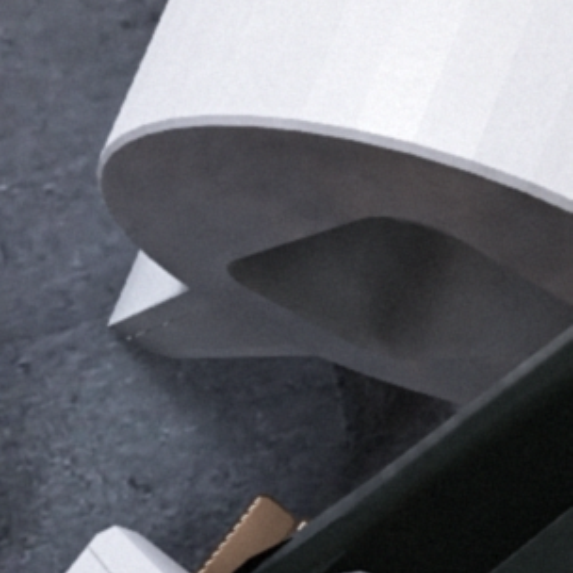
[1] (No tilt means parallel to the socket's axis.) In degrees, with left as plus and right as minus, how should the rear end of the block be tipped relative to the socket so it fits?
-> -16°

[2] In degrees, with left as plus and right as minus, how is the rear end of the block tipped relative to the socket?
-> +16°

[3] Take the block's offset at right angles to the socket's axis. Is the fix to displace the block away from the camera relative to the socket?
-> No
